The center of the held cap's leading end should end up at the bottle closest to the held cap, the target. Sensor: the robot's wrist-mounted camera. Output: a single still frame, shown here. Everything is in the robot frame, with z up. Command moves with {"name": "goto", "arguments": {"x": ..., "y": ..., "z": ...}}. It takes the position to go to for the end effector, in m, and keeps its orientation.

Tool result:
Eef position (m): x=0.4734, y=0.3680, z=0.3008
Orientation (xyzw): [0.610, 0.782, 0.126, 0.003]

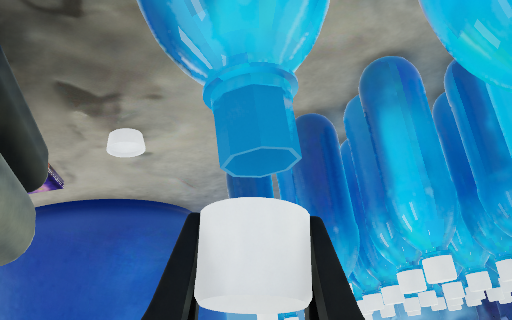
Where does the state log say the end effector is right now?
x=0.4734, y=0.3680, z=0.3008
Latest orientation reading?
[0.610, 0.782, 0.126, 0.003]
